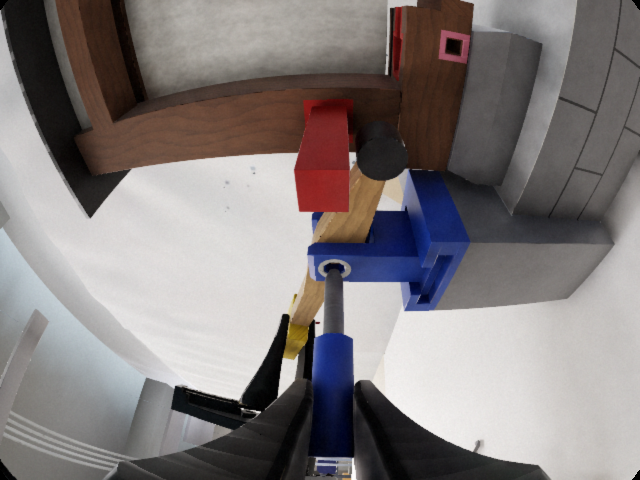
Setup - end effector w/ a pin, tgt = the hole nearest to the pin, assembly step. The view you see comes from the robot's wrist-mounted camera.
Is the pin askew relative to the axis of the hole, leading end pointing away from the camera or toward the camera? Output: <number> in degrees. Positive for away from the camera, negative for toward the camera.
+4
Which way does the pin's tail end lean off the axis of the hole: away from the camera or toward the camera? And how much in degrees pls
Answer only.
4° toward
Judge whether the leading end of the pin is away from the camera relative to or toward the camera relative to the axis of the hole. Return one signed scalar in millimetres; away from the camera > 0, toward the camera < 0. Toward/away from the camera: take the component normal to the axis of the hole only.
-0.8
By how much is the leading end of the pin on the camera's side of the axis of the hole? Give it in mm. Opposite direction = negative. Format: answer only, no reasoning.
+0.8
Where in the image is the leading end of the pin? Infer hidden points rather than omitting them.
x=334, y=271
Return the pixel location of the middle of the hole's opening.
x=334, y=269
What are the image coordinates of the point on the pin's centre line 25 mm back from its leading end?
x=333, y=320
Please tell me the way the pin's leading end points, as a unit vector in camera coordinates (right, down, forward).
[0.04, -0.68, 0.73]
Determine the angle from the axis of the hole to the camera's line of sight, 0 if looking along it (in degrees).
53
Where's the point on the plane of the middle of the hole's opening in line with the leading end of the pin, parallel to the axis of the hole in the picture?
x=334, y=268
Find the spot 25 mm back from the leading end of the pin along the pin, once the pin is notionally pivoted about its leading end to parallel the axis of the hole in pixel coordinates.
x=332, y=322
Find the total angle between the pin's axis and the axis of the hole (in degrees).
4
